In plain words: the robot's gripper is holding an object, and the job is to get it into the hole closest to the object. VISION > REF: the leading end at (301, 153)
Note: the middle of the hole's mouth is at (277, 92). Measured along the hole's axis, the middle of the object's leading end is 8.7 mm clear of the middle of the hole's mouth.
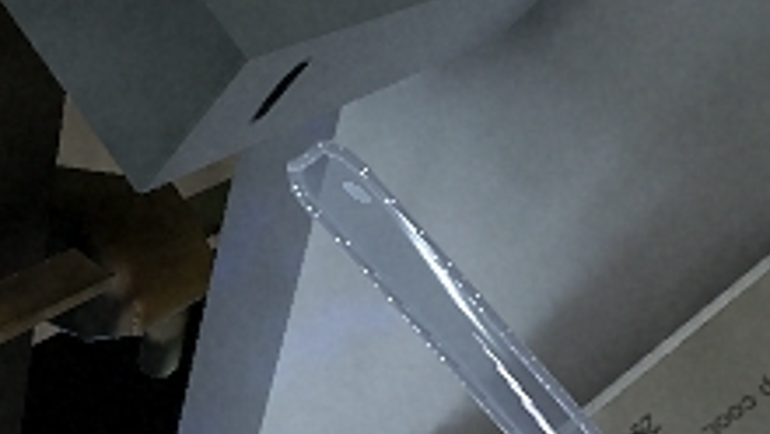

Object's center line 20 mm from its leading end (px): (421, 286)
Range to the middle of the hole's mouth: 11.5 cm
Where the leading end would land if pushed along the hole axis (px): (254, 90)
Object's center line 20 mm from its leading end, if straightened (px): (415, 303)
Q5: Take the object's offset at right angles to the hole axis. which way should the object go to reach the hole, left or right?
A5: right
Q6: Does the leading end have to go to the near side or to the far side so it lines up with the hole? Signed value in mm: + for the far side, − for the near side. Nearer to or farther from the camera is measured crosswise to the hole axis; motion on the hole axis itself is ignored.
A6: 5.9
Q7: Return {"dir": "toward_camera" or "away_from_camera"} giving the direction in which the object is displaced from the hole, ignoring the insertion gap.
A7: {"dir": "toward_camera"}
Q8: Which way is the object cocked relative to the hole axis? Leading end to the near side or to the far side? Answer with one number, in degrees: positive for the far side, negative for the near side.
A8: -19.1
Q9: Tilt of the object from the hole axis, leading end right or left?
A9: Left
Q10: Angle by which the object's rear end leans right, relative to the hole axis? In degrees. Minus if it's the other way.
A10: 4.4
